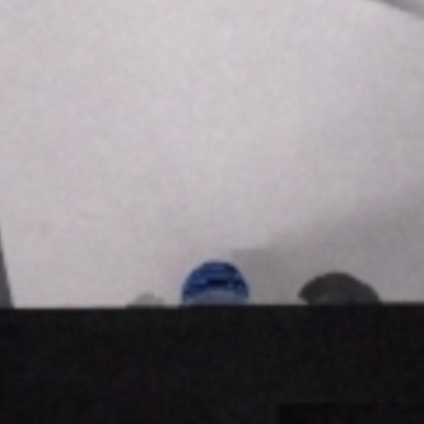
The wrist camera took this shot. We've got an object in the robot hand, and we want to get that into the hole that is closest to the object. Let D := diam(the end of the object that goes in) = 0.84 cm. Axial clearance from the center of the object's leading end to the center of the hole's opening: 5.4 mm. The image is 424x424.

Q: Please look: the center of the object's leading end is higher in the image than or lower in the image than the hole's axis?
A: Higher

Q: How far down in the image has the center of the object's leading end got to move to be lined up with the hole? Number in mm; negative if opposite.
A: 4.3

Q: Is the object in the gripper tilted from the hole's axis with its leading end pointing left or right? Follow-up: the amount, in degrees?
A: Can't tell exactly from this view: probably between 24° left and 20° right. A closer look or another angle would help.

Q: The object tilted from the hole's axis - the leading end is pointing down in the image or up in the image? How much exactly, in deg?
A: Can't tell exactly from this view: probably between 19° up and 19° down. A closer look or another angle would help.
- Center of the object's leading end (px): (214,296)
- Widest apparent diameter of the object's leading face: 76 px
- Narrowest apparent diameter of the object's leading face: 68 px
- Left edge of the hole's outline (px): (304,331)
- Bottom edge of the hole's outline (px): (340,372)
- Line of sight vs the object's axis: 16°
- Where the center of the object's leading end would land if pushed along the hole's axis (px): (213,292)
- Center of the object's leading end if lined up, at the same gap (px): (344,336)
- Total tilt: 11°
